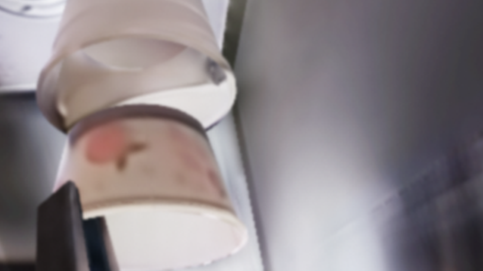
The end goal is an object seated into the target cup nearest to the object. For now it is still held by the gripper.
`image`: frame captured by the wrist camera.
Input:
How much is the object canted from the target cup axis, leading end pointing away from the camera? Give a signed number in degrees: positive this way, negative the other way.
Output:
5

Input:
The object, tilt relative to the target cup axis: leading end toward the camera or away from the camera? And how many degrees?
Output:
away, 5 degrees

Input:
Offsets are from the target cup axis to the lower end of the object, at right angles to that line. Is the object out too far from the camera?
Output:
Yes

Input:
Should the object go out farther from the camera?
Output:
No
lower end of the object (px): (136, 148)
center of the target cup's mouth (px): (135, 105)
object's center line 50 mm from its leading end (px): (140, 221)
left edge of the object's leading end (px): (66, 150)
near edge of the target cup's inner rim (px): (133, 37)
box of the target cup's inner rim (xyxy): [41, 38, 230, 147]
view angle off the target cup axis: 56 degrees
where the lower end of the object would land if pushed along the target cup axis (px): (135, 112)
